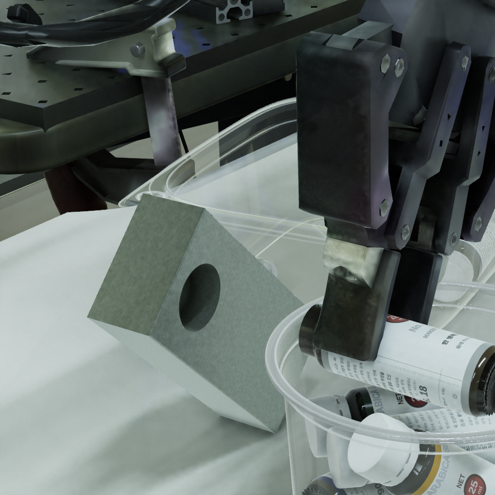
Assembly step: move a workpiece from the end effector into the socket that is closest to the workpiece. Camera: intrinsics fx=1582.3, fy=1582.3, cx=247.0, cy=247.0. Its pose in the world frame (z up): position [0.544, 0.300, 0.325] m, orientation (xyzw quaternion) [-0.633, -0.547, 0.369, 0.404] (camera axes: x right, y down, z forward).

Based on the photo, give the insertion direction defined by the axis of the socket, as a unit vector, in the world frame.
[-0.67, -0.74, 0.00]
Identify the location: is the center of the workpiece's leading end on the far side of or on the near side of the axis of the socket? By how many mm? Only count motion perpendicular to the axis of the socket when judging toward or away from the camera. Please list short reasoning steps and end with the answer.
Leading end at (313, 329), socket at (200, 297)
Gap along the axis ≈ 48.4 mm
Pushed straight in, it lands at (199, 297)
Its miss has a component of 0.8 px to the near side
Scale that way ≈ 1.52 px/mm
Offset = 0.8 / 1.52 = 0.5 mm
Answer: 0.5 mm to the near side
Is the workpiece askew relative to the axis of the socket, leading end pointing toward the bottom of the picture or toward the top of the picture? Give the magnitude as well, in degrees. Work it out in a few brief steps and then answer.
Leading end at (313, 329)
50 mm back along its center line: (442, 368)
If it were straight, that would be at (442, 365)
The difference has a component of 2.5 px toward the bottom of the picture
At about 3.07 px/mm, that's 2.5 / 3.07 = 0.8 mm
Its tail end leans asin(0.8 / 50) = 1° that way, so its leading end points toward the top of the picture
Answer: 1° up
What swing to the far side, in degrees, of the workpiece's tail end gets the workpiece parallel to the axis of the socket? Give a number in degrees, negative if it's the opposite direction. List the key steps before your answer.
If it were straight, the workpiece would be seen about 61° from end-on
It's seen about 61° from end-on
Its tail end leans 61 - 61 = 0°
Answer: 0
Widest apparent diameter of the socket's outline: 70 px
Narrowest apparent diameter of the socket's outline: 38 px
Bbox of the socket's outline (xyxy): [179, 263, 220, 331]
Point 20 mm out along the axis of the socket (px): (245, 310)
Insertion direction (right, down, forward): [-0.82, -0.21, 0.53]
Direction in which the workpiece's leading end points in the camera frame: [-0.82, -0.23, 0.53]
